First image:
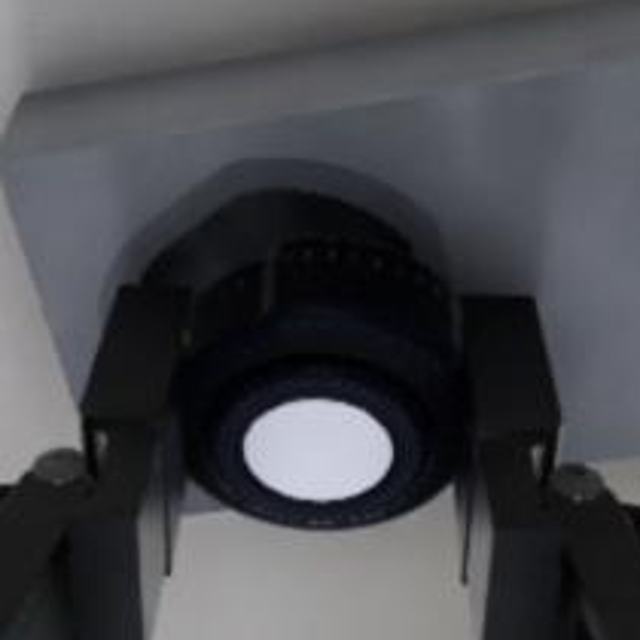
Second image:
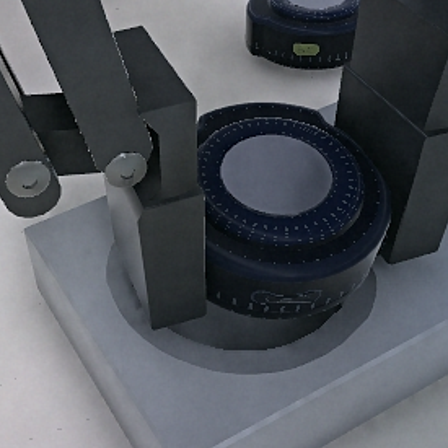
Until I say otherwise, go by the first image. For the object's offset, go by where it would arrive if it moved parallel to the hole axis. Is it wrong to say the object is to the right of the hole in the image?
No
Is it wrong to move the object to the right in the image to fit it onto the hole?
Yes
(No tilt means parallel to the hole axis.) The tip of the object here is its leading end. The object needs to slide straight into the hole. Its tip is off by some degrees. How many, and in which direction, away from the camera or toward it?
9.1 degrees, toward the camera.
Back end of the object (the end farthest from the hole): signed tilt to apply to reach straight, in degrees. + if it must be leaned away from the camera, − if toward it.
-9.1°
